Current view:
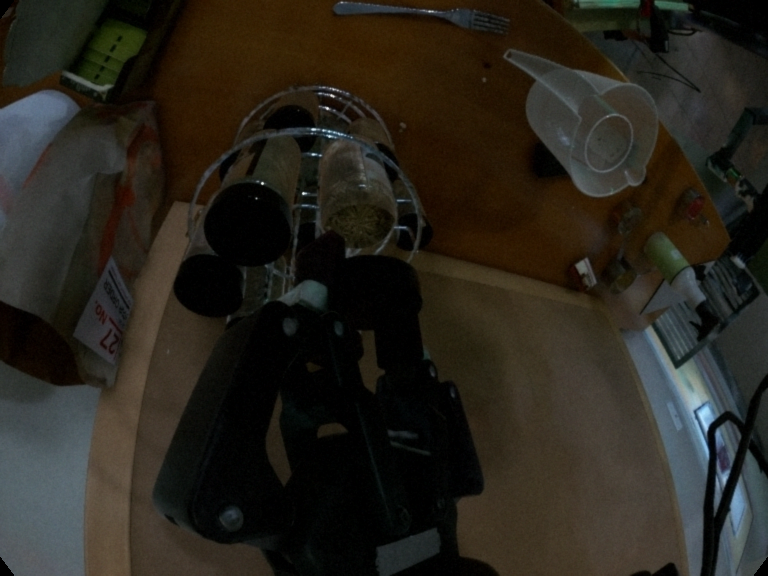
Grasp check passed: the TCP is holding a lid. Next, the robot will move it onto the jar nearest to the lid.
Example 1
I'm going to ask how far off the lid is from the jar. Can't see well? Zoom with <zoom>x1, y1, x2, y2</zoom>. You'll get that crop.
<zoom>260, 140, 490, 370</zoom>
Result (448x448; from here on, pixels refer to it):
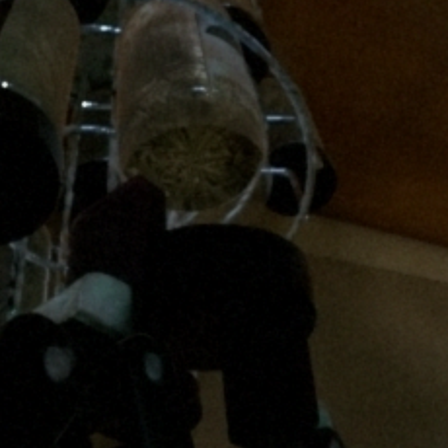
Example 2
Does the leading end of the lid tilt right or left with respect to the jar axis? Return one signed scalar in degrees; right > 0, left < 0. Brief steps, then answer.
Leading end at (210, 282)
10 mm back along its center line: (212, 322)
If it were straight, that would be at (215, 317)
The difference has a component of 3.8 px left
At about 4.72 px/mm, that's 3.8 / 4.72 = 0.8 mm
Its rear end leans asin(0.8 / 10) = 5° that way, so its leading end points right
Final answer: 5
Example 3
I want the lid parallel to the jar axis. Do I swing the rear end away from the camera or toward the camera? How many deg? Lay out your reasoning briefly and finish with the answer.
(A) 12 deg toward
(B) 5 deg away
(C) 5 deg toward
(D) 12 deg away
Leading end at (210, 282)
10 mm back along its center line: (212, 322)
If it were straight, that would be at (215, 317)
The difference has a component of 5.8 px away from the camera
At about 2.94 px/mm, that's 5.8 / 2.94 = 2.0 mm
Its rear end leans asin(2.0 / 10) = 12° that way, so its leading end points toward the camera
Final answer: A
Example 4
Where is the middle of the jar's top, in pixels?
(192, 161)
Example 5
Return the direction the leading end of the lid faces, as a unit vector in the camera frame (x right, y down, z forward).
[-0.07, -0.87, 0.49]
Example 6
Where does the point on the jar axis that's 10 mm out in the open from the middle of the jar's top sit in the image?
(195, 184)
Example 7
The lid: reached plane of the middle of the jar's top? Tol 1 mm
no
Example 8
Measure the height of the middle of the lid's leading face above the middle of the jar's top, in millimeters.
44.8
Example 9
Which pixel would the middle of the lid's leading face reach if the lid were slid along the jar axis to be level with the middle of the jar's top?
(193, 161)
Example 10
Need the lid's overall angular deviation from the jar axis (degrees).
12
